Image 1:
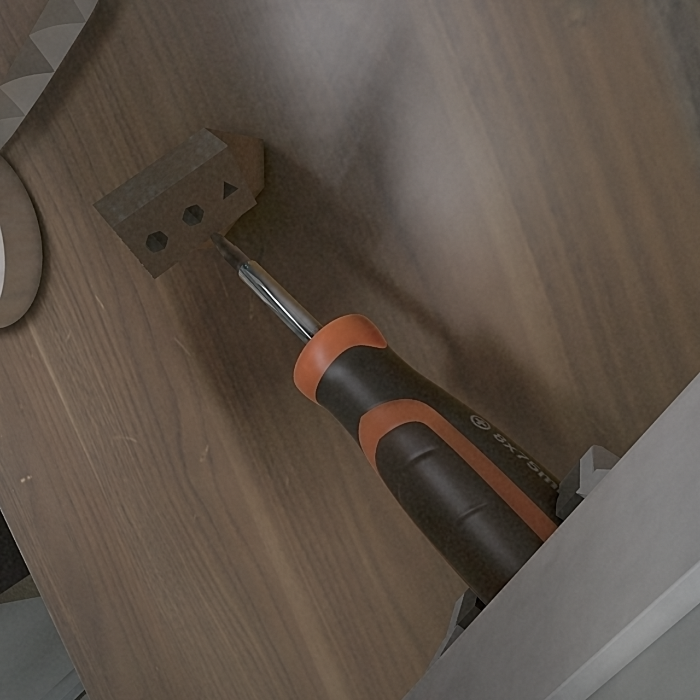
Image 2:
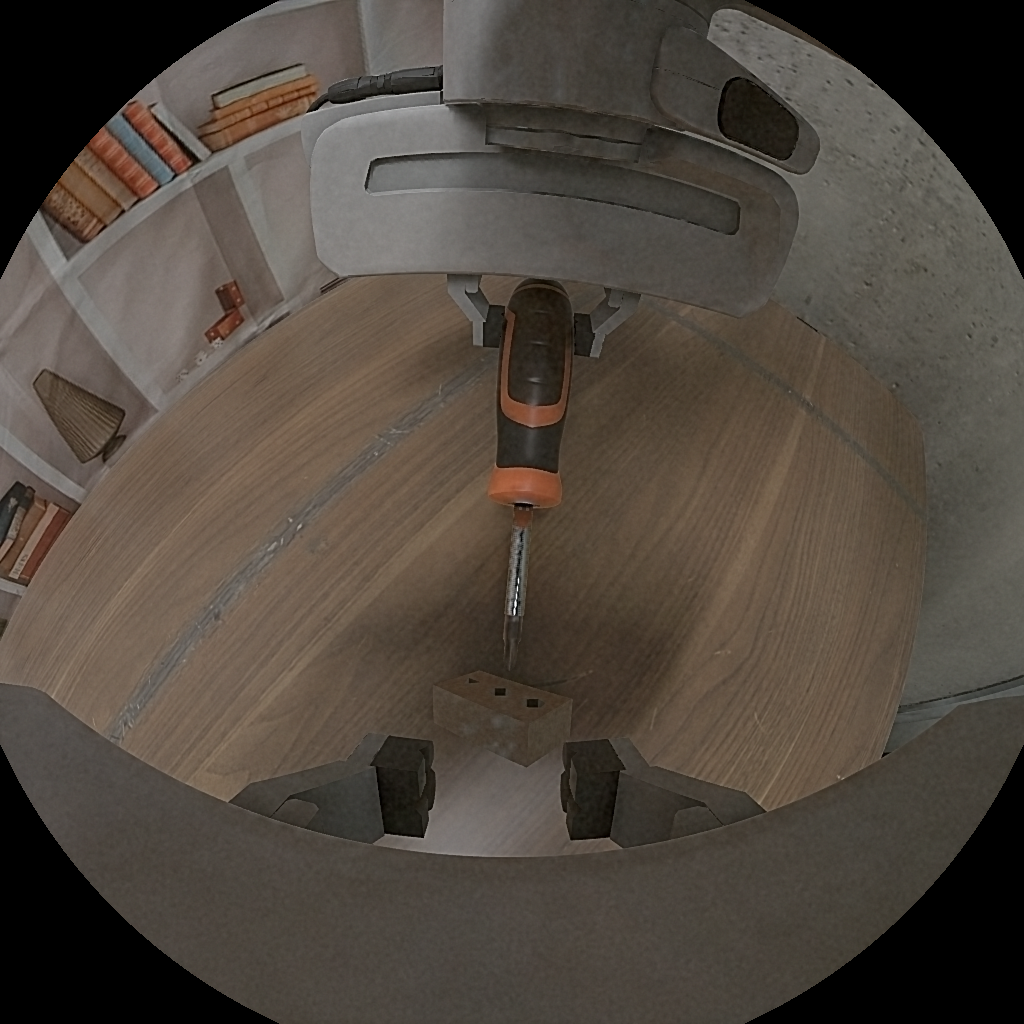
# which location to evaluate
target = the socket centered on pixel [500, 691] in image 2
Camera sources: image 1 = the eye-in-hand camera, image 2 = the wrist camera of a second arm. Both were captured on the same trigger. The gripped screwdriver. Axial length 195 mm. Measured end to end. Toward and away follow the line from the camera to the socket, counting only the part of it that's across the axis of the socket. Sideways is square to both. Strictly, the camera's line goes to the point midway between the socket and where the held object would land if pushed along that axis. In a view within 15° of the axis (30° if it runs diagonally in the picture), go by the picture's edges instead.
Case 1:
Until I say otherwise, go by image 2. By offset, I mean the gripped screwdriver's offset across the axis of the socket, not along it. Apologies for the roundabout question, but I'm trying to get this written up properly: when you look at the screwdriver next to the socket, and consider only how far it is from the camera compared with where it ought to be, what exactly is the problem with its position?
It's too far from the camera
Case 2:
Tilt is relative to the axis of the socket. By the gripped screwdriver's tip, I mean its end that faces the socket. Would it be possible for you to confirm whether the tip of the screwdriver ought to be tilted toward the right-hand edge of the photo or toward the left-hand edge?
It ought to be tilted toward the right-hand edge.
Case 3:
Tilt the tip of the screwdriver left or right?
Right
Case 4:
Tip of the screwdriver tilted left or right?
Left
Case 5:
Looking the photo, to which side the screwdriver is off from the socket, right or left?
Right
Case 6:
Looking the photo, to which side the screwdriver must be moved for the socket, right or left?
Left
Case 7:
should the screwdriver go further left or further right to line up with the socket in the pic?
further left
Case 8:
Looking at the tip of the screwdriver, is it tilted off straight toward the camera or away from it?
Toward
